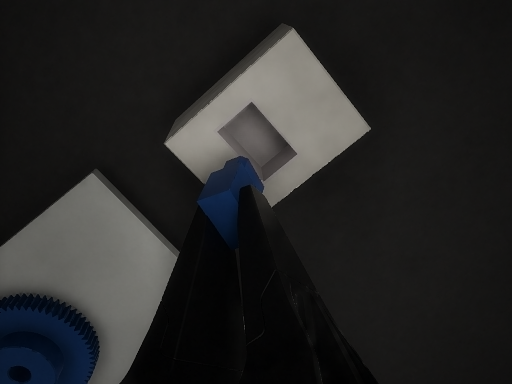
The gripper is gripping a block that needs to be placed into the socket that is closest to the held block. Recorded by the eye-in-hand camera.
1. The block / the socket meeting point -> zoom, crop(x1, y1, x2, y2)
crop(100, 50, 330, 280)
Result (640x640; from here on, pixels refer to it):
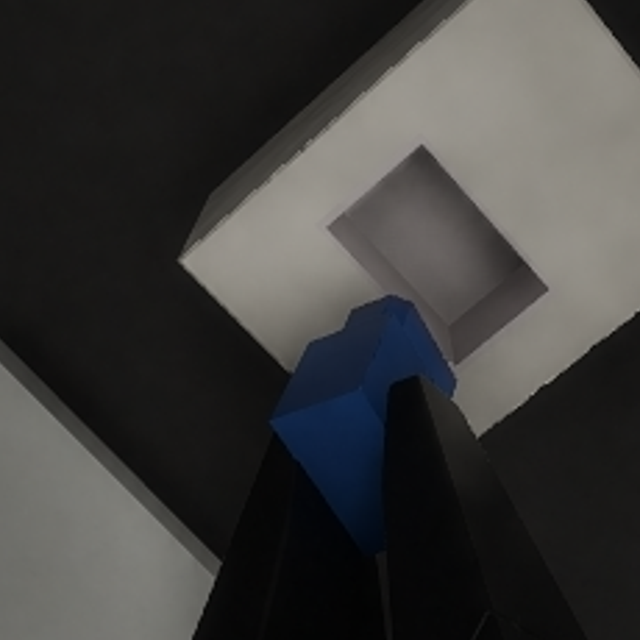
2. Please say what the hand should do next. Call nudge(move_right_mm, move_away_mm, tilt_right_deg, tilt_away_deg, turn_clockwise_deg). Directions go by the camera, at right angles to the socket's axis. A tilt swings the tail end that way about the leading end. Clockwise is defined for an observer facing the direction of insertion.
nudge(5.2, -10.7, 14, -10, -14)
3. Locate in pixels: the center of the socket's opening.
[439, 259]
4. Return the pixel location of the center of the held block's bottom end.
[409, 351]
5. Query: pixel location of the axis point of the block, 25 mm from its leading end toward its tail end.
[364, 468]
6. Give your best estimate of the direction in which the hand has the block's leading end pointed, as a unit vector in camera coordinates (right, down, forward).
[0.18, -0.56, 0.81]
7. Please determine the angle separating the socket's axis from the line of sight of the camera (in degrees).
17.1 degrees
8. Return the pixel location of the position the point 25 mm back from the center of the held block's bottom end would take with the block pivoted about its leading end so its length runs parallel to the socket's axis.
[414, 432]
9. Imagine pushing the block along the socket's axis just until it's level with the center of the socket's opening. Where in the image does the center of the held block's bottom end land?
[408, 340]
